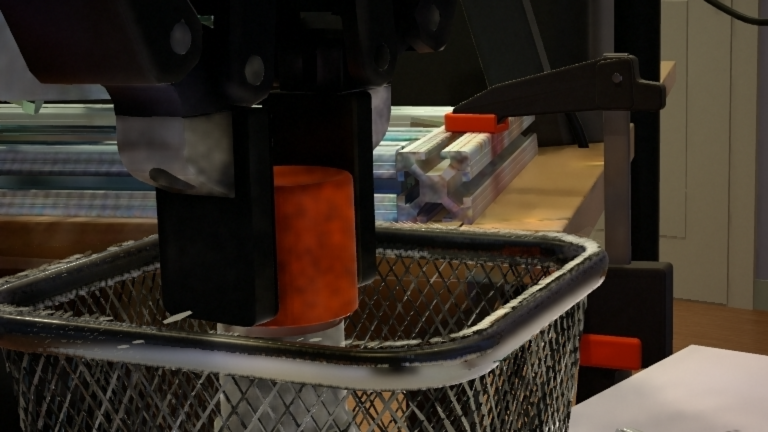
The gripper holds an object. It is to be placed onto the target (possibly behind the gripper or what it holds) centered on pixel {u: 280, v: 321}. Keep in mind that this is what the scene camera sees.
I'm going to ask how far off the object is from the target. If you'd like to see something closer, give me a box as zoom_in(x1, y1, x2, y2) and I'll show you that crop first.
zoom_in(130, 180, 370, 420)
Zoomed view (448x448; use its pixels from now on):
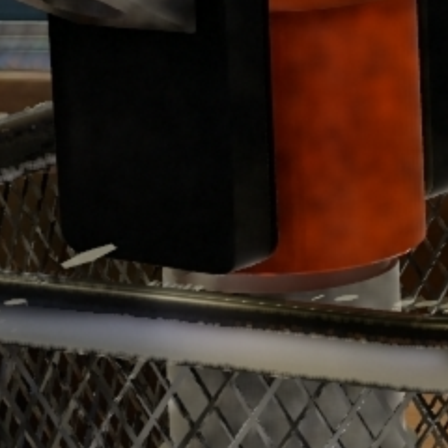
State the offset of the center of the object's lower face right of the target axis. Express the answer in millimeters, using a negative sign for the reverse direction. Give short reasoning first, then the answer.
Bottom at (289, 240), target at (281, 263)
Gap along the axis ≈ 3.1 mm
Pushed straight on, it lands at (290, 270)
Its miss has a component of 9.0 px right
Scale that way ≈ 9.95 px/mm
Offset = 9.0 / 9.95 = 0.9 mm
Answer: 0.9
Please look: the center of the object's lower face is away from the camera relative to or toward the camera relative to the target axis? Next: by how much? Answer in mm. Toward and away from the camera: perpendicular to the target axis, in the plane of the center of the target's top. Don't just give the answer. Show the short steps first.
Bottom at (289, 240), target at (281, 263)
Gap along the axis ≈ 3.1 mm
Pushed straight on, it lands at (290, 270)
Its miss has a component of 7.4 px toward the camera
Scale that way ≈ 2.42 px/mm
Offset = 7.4 / 2.42 = 3.1 mm
Answer: Toward, 3.1 mm
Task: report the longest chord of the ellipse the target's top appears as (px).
236 px
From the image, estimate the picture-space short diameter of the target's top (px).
57 px
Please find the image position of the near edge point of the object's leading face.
(290, 275)
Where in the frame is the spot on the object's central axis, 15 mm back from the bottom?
(282, 93)
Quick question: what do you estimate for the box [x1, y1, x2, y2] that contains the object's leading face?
[151, 208, 425, 276]
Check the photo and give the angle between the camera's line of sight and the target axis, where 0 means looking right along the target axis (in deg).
76°
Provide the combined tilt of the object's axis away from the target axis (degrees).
1°
